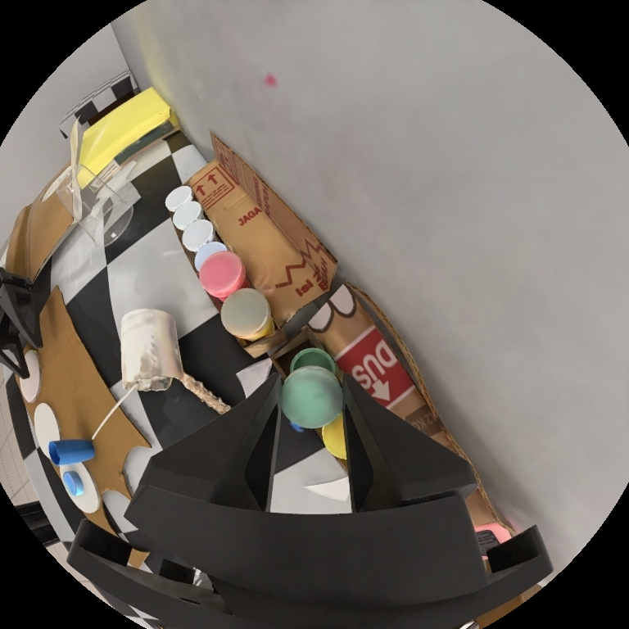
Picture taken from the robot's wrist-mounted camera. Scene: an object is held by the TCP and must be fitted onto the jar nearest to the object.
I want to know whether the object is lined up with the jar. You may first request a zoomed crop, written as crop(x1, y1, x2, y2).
crop(240, 330, 380, 470)
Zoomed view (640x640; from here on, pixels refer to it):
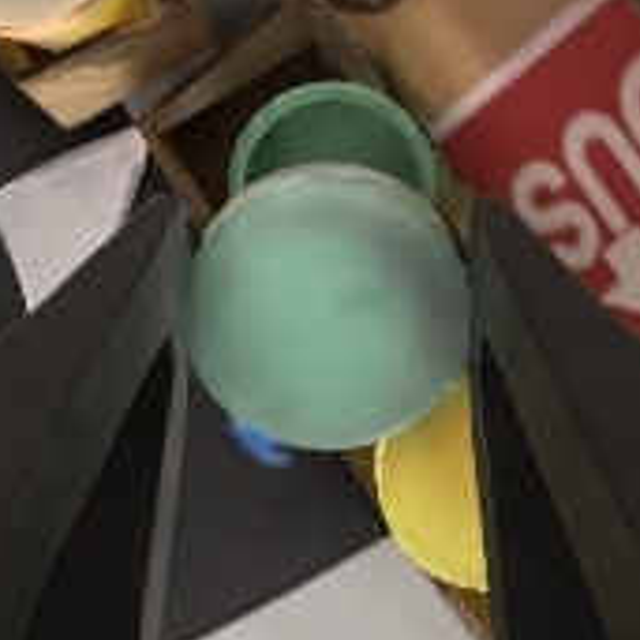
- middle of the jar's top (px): (332, 182)
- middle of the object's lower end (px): (328, 296)
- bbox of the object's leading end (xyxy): [192, 162, 465, 421]
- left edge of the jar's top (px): (228, 182)
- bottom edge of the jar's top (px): (332, 286)
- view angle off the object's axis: 16.3°
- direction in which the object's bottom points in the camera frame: [0.00, 0.04, 1.00]
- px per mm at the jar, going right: 8.2
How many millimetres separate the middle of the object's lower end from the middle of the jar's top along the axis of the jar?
Unclear when looking along the axis: probably 1 to 15 mm. A look from the side would help.
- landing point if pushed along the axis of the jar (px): (329, 293)
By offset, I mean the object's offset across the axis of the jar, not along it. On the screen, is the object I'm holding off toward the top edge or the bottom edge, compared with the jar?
bottom
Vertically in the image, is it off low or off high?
Low
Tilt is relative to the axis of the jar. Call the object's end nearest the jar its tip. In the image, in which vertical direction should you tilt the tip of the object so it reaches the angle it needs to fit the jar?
Down
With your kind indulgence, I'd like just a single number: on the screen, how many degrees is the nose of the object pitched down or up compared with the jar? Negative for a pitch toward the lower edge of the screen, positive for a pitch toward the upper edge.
+14.4°
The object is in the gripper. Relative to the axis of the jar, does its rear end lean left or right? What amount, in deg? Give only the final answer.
0.1° right
